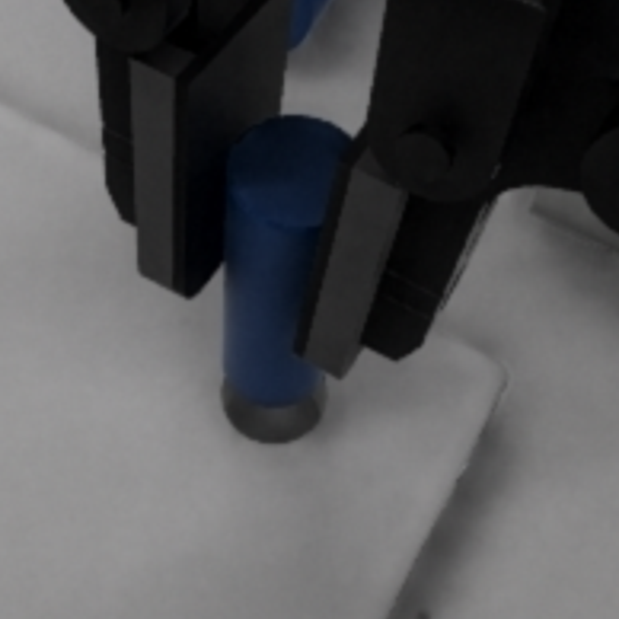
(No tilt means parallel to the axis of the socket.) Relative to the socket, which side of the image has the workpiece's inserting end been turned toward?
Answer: Left

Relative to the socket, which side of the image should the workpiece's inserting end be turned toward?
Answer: Right

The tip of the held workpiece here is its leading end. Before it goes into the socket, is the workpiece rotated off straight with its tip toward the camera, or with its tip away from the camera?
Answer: It's rotated with its tip toward the camera.

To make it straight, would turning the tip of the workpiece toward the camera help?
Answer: No

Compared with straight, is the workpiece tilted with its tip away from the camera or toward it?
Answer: It's tilted with its tip toward the camera.

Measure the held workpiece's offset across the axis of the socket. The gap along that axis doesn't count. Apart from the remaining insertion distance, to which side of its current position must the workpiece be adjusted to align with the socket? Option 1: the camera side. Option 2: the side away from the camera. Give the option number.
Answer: 1

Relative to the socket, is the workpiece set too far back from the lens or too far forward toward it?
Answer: Too far back from the lens, 2.3 mm.

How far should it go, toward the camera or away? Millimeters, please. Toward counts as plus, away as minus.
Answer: +2.3 mm
